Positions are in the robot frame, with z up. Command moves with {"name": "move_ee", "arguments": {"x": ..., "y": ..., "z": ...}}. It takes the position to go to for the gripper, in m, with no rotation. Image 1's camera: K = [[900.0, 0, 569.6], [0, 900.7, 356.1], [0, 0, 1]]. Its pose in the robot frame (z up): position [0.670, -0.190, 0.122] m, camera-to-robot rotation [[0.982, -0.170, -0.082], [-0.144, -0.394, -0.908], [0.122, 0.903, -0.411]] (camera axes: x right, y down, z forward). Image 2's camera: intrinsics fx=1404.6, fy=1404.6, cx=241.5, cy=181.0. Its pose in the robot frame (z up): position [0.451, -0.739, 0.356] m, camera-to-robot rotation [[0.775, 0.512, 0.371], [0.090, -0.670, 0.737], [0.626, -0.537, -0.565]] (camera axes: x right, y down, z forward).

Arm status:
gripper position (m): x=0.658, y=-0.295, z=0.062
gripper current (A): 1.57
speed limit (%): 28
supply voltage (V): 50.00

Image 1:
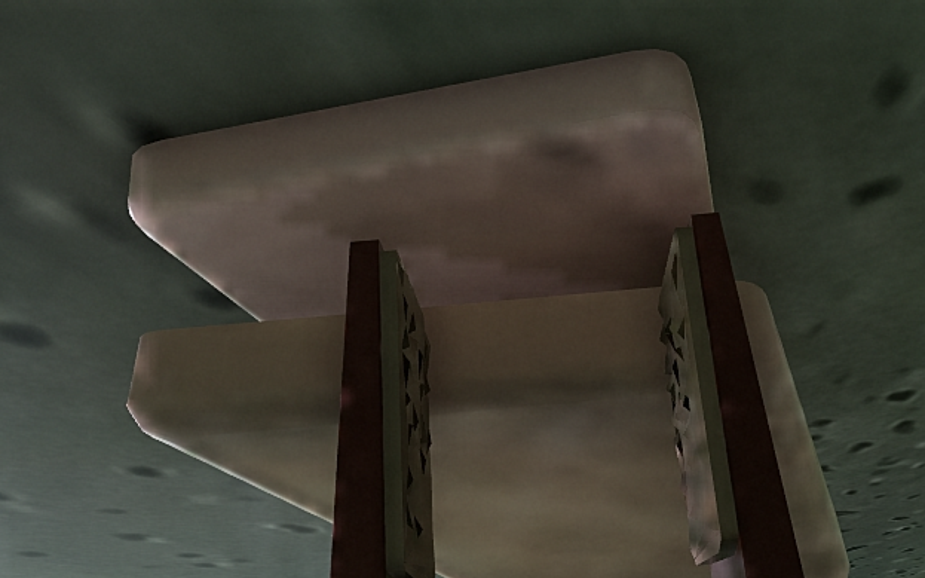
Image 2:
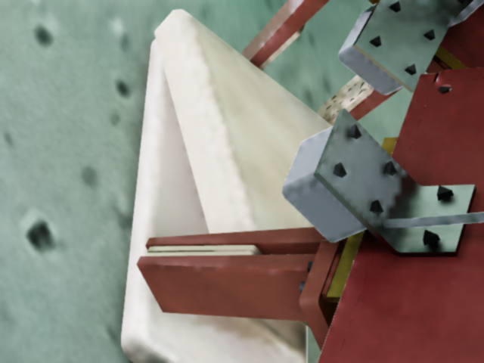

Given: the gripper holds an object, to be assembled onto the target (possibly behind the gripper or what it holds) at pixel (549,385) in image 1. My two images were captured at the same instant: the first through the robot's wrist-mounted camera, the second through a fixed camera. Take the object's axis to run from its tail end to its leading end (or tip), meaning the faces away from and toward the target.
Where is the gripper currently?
x=0.658, y=-0.295, z=0.062

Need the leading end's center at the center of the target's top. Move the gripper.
{"name": "move_ee", "arguments": {"x": 0.654, "y": -0.295, "z": 0.046}}
